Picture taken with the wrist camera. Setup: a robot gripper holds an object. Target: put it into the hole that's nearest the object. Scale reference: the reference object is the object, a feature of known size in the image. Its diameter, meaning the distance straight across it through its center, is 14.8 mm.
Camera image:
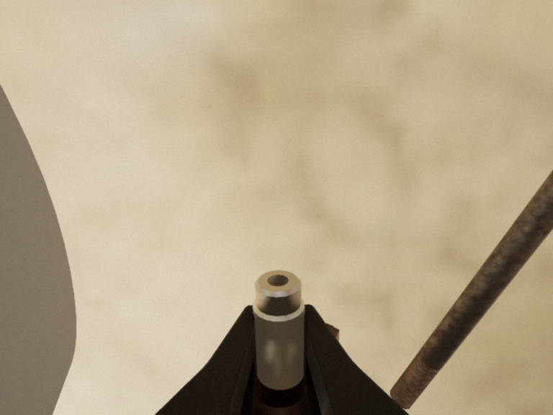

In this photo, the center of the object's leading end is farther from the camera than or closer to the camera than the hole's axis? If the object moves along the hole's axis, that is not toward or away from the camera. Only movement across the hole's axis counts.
farther
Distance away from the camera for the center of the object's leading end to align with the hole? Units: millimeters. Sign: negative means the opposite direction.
-2.0
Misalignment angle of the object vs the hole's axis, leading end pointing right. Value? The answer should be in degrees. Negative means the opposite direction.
1
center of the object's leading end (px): x=280, y=374
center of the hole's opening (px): x=279, y=383
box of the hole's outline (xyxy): [252, 362, 306, 407]
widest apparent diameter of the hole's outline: 55 px
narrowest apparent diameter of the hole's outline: 45 px
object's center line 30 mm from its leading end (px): x=278, y=292
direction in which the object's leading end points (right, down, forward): [0.03, 0.94, 0.34]
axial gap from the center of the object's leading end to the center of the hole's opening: 1.2 mm
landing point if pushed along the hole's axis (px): x=280, y=377
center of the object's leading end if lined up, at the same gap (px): x=279, y=380
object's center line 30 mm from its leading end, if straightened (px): x=279, y=292
